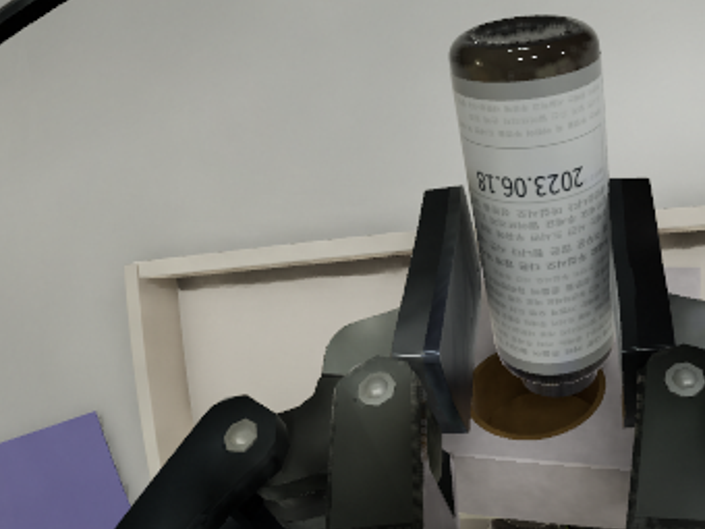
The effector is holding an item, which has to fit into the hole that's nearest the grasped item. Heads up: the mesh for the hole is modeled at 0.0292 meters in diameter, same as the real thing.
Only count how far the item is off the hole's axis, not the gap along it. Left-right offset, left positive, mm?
-5.7 mm

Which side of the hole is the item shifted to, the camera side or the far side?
The camera side, 8.7 mm.
